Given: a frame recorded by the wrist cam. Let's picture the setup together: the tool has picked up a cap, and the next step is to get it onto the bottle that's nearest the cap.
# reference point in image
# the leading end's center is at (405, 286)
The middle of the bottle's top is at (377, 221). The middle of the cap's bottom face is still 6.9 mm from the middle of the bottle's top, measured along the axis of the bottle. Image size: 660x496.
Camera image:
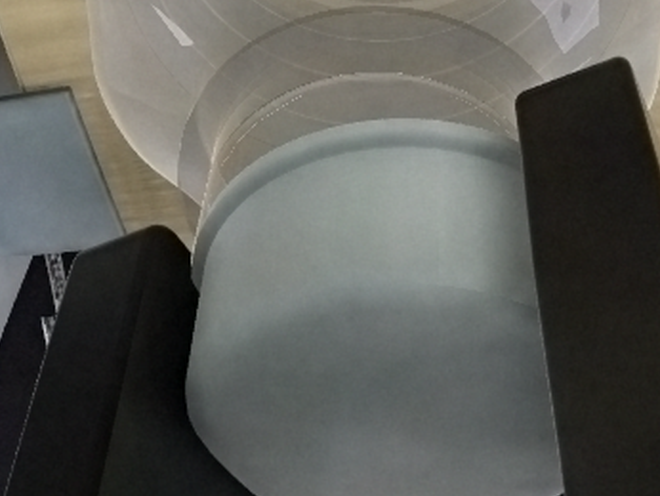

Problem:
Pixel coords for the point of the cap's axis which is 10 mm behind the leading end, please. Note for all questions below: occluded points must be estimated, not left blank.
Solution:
(405, 405)
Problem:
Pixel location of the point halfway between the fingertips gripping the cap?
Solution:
(400, 267)
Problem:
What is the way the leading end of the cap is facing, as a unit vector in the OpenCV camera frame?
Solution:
[-0.03, -0.58, 0.81]
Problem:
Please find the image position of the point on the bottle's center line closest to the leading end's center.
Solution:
(377, 285)
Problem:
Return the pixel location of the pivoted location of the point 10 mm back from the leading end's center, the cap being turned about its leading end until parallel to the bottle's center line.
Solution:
(410, 398)
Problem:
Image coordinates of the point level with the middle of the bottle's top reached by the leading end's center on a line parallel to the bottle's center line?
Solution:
(403, 222)
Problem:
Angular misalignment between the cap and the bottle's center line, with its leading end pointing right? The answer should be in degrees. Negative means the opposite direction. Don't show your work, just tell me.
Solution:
2
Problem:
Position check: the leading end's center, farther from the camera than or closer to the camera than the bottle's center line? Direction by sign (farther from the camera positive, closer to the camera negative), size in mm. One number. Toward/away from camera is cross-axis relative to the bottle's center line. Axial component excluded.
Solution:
0
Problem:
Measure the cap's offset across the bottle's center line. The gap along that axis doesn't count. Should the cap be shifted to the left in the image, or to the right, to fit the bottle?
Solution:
It should be shifted to the left.
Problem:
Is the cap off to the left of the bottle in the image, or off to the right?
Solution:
It's off to the right.
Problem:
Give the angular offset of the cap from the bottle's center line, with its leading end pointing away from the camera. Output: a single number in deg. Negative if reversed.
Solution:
-3
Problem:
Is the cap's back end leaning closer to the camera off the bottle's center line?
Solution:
No
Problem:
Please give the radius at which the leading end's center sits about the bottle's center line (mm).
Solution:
2 mm
